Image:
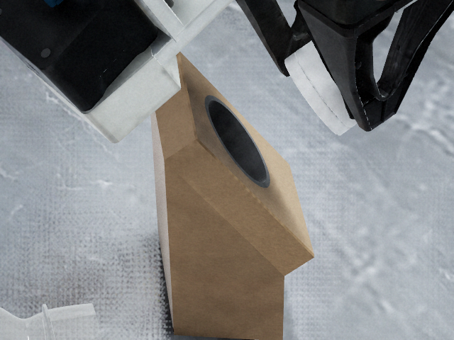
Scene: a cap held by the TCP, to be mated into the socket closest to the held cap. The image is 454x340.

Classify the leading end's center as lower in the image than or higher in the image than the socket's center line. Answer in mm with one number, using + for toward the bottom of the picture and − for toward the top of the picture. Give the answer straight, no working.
+1.7
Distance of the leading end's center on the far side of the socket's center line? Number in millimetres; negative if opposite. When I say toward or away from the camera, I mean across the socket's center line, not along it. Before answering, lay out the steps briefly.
Leading end at [312, 97], socket at [237, 141]
Gap along the axis ≈ 34.9 mm
Pushed straight in, it lands at [227, 154]
Its miss has a component of 15.9 px nearer to the camera
Scale that way ≈ 0.79 px/mm
Offset = 15.9 / 0.79 = 20.1 mm
=> -20.1
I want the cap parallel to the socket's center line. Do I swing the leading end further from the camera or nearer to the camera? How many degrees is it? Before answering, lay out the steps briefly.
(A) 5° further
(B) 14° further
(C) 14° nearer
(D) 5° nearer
Leading end at [312, 97]
10 mm back along its center line: [336, 79]
If it were straight, that would be at [337, 81]
The difference has a component of 0.5 px further from the camera
At about 0.6 px/mm, that's 0.5 / 0.6 = 0.8 mm
Its rear end leans asin(0.8 / 10) = 5° that way, so its leading end points nearer to the camera
=> A
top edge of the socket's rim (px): [210, 100]
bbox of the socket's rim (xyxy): [208, 100, 266, 182]
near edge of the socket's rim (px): [226, 148]
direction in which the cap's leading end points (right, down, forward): [-0.79, 0.57, 0.20]
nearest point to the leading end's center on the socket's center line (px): [320, 86]
